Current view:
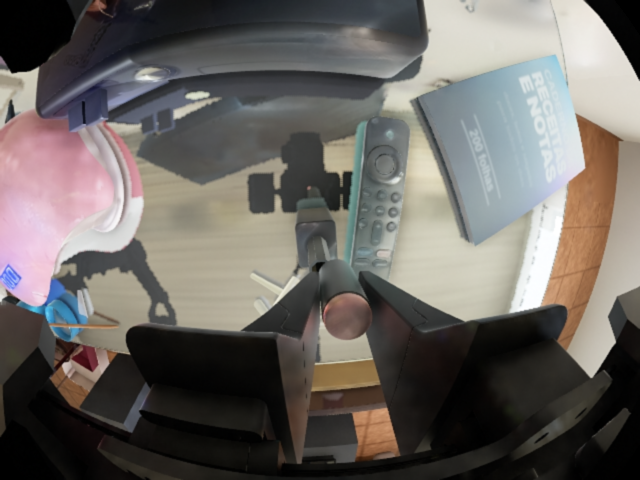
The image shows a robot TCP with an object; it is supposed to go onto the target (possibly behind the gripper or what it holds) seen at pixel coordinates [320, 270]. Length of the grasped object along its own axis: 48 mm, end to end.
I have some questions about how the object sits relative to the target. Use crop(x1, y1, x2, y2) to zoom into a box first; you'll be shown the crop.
crop(270, 220, 390, 340)
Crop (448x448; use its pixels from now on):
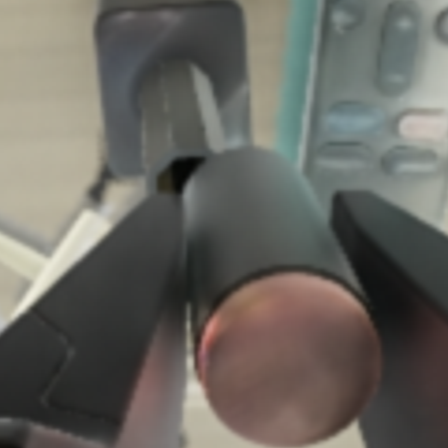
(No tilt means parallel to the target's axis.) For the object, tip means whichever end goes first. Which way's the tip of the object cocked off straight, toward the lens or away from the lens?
Away
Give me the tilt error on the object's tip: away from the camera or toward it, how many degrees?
Away from the camera, 10°
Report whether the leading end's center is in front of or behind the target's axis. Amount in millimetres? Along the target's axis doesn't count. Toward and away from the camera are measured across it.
in front, 0.6 mm
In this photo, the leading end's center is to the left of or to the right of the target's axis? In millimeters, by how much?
right, 6.8 mm
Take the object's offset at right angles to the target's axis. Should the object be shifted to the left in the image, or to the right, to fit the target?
It should be shifted to the left.
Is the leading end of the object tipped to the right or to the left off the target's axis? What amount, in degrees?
0 degrees
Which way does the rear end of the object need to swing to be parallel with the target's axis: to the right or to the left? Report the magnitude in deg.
0 degrees
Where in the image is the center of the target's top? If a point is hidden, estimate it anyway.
(190,187)
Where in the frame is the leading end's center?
(247,210)
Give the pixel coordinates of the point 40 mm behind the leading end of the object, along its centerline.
(284,340)
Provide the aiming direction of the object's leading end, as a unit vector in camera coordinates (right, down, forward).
[-0.02, -0.16, 0.99]
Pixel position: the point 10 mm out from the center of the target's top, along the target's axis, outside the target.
(195,220)
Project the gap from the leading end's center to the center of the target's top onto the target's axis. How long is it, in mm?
11.7 mm
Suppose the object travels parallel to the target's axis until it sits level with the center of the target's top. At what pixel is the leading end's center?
(236,173)
